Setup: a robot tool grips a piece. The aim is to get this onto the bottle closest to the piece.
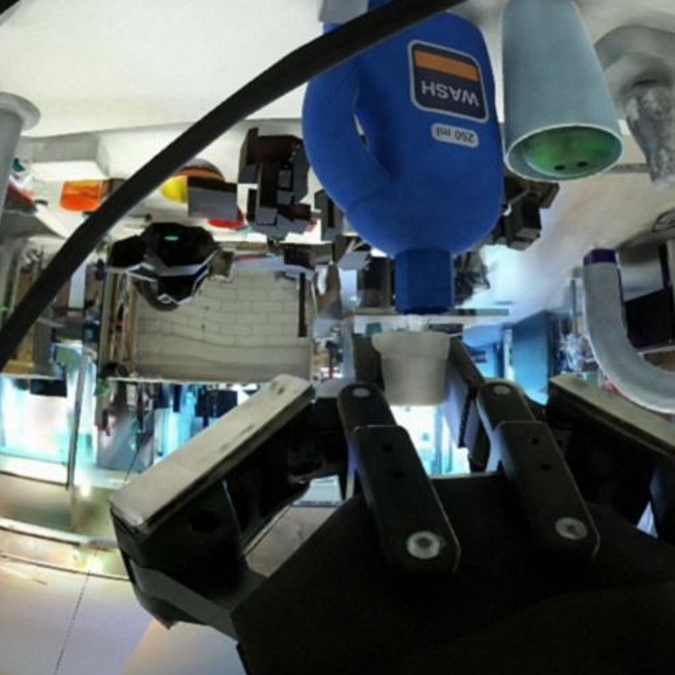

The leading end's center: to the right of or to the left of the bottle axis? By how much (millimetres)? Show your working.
Leading end at [410, 334], bottle at [425, 310]
Gap along the axis ≈ 7.9 mm
Pushed straight on, it lands at [410, 310]
Its miss has a component of 15.0 px to the left
Scale that way ≈ 3.02 px/mm
Offset = 15.0 / 3.02 = 5.0 mm
=> left, 5.0 mm
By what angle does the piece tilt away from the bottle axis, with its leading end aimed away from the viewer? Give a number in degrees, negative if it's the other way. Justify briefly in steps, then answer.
If it were straight, the piece would be seen about 83° from end-on
It's seen about 84° from end-on
Its tail end leans 84 - 83 = 1° away from the viewer, so its leading end points toward the viewer
=> -1
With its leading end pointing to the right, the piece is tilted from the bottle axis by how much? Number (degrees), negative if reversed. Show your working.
Leading end at [410, 334]
20 mm back along its center line: [409, 396]
If it were straight, that would be at [410, 396]
The difference has a component of 0.6 px to the left
At about 3.09 px/mm, that's 0.6 / 3.09 = 0.2 mm
Its tail end leans asin(0.2 / 20) = 1° that way, so its leading end points to the right
=> 1
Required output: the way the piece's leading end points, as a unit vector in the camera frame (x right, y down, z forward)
[0.03, -0.98, 0.20]
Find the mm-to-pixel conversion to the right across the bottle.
3.0
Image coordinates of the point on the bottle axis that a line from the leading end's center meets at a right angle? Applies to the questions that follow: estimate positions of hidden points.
[425, 334]
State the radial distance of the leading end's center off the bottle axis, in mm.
5.0 mm
